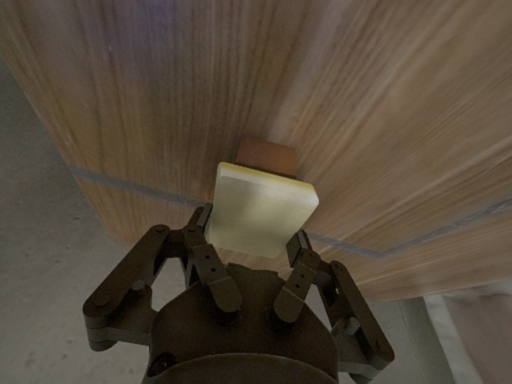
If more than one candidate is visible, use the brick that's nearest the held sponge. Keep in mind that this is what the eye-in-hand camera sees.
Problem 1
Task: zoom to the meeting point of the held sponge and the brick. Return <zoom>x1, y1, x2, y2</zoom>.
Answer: <zoom>150, 90, 340, 280</zoom>
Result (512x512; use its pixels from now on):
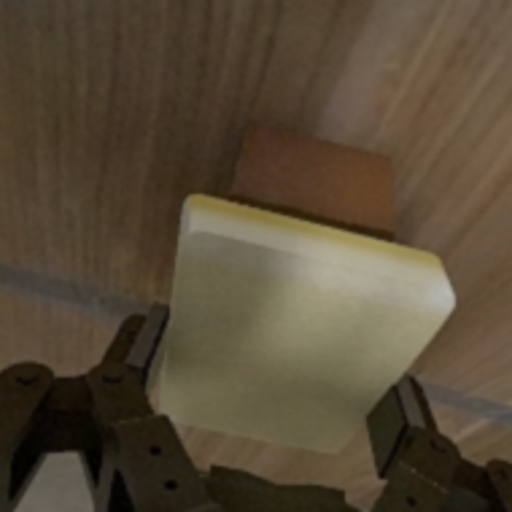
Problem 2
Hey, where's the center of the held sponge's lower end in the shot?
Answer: [275, 328]
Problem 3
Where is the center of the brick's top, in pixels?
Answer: [279, 308]
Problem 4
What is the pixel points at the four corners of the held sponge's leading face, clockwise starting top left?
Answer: [188, 187], [442, 252], [329, 416], [162, 381]
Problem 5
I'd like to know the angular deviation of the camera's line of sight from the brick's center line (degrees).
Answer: 54
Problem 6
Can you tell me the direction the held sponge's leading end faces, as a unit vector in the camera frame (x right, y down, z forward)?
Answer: [0.10, -0.73, 0.68]
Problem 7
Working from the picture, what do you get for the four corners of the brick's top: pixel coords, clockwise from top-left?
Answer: [228, 191], [398, 232], [311, 383], [198, 360]
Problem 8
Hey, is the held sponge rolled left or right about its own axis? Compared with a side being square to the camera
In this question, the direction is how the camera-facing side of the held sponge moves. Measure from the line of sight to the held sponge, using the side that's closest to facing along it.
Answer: Right
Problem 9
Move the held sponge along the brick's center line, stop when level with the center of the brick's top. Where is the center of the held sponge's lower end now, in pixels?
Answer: [280, 294]
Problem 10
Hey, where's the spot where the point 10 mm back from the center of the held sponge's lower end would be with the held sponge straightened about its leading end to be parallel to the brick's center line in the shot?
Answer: [272, 353]
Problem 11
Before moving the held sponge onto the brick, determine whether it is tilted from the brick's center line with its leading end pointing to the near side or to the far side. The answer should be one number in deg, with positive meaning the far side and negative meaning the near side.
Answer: 3
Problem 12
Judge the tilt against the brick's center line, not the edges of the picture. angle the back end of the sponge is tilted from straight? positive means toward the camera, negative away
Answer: +3°
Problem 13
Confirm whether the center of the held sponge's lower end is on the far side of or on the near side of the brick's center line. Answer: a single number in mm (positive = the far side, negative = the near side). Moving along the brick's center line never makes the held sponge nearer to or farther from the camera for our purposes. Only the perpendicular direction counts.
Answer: -8.6
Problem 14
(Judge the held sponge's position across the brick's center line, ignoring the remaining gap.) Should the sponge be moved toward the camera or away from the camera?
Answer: away from the camera
